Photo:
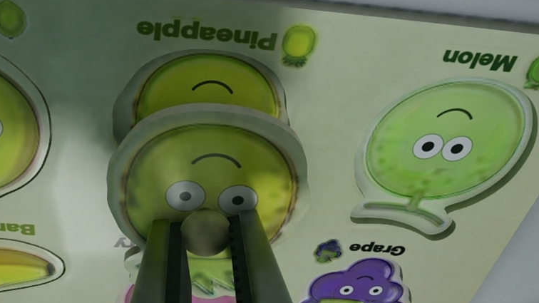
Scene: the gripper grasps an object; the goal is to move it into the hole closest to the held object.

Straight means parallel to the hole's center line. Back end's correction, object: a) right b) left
a

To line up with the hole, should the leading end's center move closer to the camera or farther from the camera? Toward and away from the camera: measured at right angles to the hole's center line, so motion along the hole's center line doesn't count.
Farther

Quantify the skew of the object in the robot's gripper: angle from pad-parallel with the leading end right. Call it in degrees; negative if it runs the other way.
+1
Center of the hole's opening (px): (198,151)
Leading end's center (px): (206,209)
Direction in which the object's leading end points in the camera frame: [-0.01, -0.68, 0.73]
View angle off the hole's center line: 35°
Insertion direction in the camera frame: [-0.06, -0.66, 0.75]
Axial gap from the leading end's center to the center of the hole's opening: 29.8 mm
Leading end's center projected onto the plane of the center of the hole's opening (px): (198,144)
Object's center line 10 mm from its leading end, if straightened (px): (209,236)
